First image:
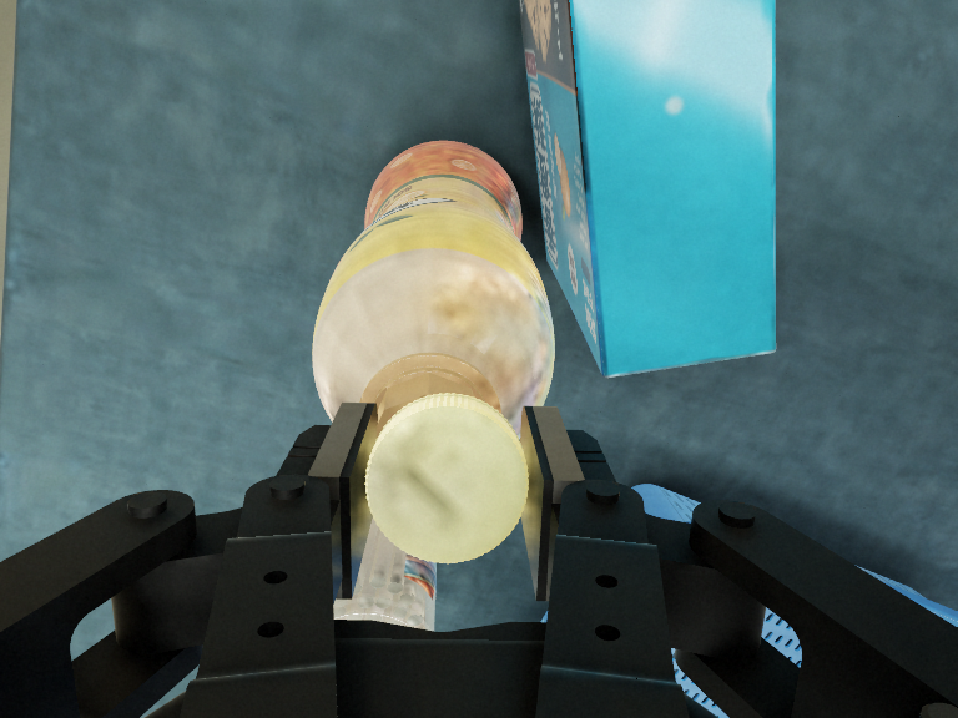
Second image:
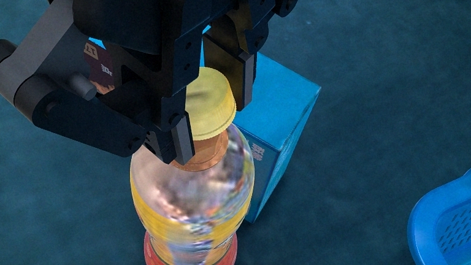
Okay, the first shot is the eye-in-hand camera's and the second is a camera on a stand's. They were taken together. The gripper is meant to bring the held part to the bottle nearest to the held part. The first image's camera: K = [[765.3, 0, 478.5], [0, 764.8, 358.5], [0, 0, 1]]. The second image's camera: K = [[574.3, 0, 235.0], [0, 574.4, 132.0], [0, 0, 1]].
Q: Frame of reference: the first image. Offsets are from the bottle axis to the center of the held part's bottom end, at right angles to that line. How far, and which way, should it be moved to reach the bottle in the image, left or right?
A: 4 mm left
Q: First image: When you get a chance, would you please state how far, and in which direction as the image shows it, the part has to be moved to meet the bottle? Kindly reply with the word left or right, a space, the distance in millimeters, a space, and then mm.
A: left 4 mm
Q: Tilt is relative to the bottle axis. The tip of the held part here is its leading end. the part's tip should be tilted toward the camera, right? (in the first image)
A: yes
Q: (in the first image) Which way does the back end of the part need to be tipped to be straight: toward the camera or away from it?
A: The back end needs to be tipped away from the camera.
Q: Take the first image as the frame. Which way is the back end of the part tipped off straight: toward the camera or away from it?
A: The back end is tipped toward the camera.
